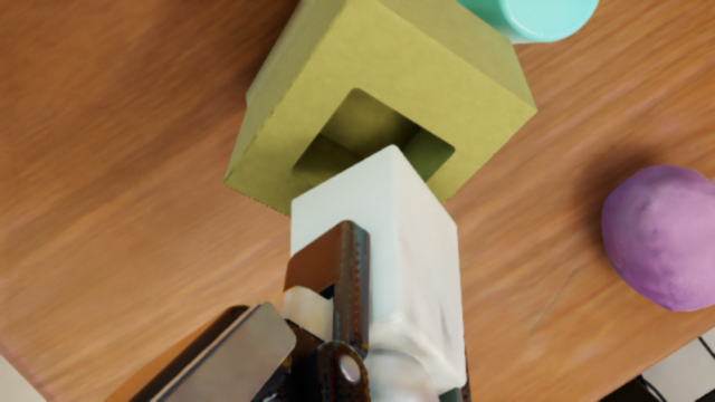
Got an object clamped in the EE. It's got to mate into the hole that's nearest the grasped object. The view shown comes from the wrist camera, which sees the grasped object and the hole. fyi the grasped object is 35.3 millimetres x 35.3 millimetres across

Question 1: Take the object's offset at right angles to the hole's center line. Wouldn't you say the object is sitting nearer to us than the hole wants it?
No

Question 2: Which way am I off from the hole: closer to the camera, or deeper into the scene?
Deeper into the scene.

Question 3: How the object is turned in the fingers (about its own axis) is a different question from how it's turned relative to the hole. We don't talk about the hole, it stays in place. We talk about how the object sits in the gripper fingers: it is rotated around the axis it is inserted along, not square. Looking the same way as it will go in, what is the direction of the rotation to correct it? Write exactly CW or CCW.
CCW

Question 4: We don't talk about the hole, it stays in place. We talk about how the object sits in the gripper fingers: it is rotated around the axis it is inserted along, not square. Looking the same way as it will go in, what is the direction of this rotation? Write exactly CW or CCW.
CW

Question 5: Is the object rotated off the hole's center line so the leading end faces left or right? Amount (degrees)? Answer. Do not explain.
1° left

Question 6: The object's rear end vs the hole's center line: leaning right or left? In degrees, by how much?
1° right

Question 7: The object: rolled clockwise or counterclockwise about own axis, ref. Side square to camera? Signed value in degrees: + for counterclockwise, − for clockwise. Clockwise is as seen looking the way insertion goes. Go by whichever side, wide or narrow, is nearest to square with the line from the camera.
32

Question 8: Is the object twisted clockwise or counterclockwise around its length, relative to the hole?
clockwise

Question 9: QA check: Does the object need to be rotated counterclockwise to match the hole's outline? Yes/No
Yes

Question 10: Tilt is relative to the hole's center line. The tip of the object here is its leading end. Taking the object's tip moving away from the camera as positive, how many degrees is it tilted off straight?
2°

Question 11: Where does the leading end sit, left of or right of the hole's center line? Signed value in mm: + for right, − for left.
1.3

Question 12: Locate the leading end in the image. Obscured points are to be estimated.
(375, 212)

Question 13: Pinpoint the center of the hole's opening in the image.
(371, 161)

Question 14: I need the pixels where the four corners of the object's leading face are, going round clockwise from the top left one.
(289, 199), (394, 140), (458, 225), (358, 273)

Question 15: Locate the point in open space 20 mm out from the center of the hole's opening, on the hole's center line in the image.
(370, 204)

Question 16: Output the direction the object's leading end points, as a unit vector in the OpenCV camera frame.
[0.01, -0.61, 0.79]

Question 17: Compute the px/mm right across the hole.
3.4

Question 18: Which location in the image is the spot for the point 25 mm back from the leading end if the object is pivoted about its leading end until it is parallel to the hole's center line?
(374, 275)
